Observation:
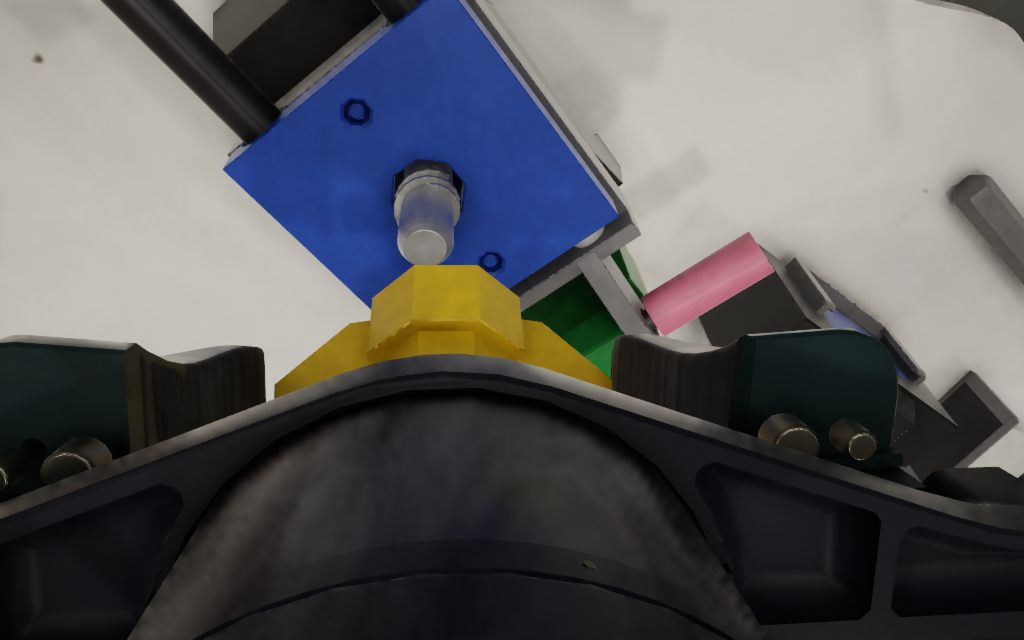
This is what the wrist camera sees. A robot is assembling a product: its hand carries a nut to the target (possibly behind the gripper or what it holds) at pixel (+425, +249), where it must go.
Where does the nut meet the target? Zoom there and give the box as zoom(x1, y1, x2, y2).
zoom(300, 190, 550, 440)
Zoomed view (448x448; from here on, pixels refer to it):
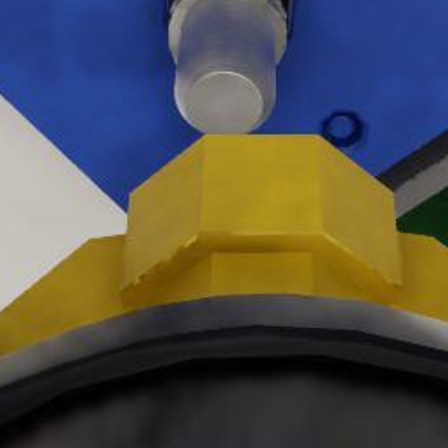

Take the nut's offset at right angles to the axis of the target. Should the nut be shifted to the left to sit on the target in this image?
Yes

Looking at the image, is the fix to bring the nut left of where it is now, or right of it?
The fix is to bring it left.

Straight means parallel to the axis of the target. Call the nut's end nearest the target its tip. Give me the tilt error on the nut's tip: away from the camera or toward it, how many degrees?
Toward the camera, 10°

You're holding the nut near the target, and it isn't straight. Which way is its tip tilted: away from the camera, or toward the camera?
toward

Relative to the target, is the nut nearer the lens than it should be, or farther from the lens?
Nearer

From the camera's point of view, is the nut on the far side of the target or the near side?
The near side

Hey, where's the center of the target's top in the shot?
(224, 106)

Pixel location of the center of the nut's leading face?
(262, 228)

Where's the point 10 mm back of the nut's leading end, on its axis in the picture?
(262, 282)

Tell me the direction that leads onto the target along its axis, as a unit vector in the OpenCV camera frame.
[-0.07, -0.57, 0.82]

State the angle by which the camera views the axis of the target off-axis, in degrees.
30°

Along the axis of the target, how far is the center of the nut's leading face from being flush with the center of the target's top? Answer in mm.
37.0 mm

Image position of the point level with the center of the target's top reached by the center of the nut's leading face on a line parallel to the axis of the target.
(262, 92)

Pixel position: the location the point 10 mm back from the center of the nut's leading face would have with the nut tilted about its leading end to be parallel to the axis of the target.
(262, 272)

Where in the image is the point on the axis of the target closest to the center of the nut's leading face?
(218, 243)

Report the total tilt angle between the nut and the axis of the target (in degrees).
10°
